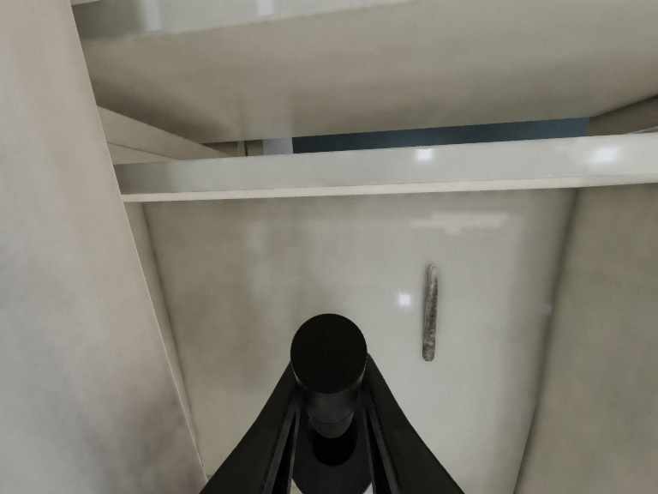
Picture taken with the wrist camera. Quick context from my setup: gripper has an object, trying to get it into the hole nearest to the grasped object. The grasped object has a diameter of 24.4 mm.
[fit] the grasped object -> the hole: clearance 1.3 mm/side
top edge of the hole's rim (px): [332, 398]
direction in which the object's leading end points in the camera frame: [0.02, 0.77, 0.63]

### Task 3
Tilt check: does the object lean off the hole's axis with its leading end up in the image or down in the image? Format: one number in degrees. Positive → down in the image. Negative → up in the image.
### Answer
-2

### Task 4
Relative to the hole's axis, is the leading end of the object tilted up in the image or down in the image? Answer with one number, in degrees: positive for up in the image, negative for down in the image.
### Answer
2
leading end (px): [330, 408]
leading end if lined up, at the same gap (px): [332, 426]
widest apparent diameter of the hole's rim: 68 px
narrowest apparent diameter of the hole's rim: 50 px
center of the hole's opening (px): [332, 428]

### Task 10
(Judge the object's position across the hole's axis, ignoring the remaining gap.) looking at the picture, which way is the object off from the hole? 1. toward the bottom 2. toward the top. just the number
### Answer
2

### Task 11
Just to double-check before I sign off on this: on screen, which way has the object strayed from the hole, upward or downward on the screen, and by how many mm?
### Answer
Upward, 7.8 mm
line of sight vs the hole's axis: 11°

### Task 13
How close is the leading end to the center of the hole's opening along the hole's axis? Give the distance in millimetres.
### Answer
Hard to tell when looking along the axis: about 0 to 9 mm. A side view would help.
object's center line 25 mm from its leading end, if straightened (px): [329, 391]
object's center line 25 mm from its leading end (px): [330, 394]
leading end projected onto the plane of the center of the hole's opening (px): [331, 410]
